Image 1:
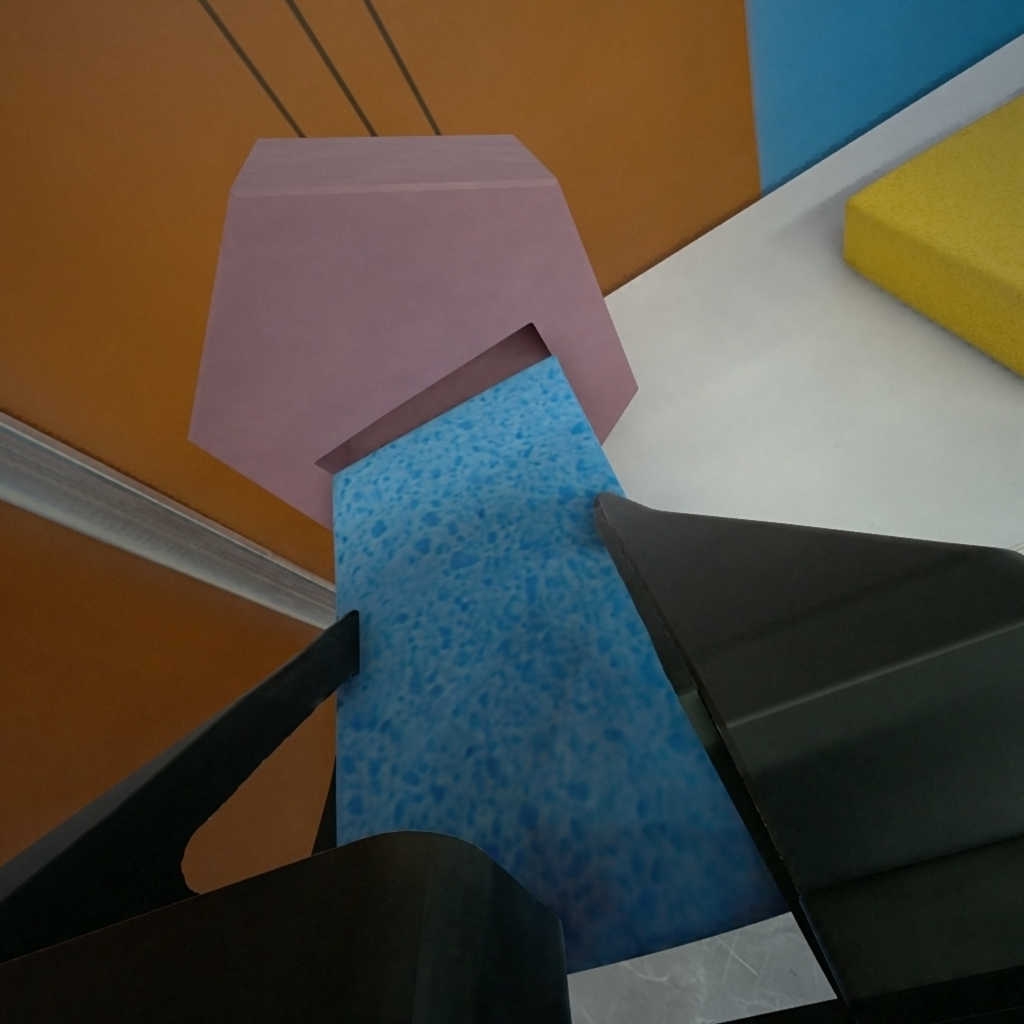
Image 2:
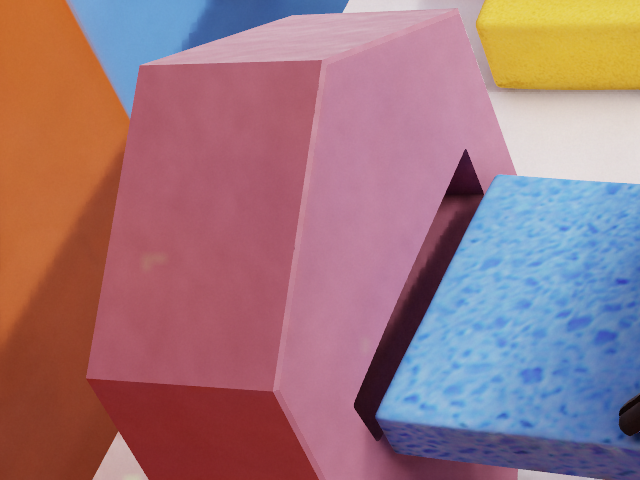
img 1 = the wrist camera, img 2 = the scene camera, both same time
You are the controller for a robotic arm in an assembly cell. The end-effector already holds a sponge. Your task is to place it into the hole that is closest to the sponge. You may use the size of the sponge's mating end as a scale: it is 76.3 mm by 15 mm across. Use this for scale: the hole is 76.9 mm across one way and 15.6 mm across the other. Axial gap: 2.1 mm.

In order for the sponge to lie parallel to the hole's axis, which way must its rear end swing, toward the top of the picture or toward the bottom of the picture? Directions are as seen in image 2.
Up

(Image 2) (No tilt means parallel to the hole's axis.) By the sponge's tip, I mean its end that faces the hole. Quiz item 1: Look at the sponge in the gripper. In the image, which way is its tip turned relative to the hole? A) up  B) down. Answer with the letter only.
A

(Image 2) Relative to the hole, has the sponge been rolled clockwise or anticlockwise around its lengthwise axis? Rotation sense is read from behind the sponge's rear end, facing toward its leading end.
Clockwise

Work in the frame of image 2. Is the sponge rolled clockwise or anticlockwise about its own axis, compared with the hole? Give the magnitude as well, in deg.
2.4 degrees clockwise

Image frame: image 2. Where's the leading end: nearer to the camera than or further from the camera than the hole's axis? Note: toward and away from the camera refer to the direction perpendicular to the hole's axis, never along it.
Further

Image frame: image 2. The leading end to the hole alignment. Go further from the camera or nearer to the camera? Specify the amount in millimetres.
6 mm nearer

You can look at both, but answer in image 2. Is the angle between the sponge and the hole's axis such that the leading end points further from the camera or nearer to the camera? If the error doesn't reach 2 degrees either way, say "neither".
neither

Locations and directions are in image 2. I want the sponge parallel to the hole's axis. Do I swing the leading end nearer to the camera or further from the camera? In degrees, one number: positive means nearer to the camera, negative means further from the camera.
-1.4

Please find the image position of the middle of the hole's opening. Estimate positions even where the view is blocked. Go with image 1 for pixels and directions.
[431, 413]

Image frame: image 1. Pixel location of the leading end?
[447, 430]

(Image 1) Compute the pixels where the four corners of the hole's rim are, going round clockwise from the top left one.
[312, 460], [533, 320], [556, 363], [350, 488]

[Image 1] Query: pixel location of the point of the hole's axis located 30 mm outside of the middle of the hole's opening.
[444, 484]

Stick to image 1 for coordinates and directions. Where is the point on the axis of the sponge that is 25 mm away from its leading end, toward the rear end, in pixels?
[461, 492]

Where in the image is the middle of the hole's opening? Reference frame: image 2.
[422, 291]

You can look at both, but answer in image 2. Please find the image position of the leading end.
[441, 310]

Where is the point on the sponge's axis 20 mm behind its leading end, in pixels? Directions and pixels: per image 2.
[526, 318]

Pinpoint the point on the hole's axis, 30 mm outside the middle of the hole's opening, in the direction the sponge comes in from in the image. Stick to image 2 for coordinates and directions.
[551, 296]

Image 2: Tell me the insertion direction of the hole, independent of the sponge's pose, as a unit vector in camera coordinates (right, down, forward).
[-0.88, -0.02, 0.48]

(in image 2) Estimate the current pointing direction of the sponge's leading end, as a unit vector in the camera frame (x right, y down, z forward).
[-0.89, -0.07, 0.46]

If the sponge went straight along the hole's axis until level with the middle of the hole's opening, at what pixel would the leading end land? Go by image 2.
[433, 309]

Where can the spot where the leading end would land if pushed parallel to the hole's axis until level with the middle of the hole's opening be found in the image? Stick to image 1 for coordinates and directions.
[446, 426]
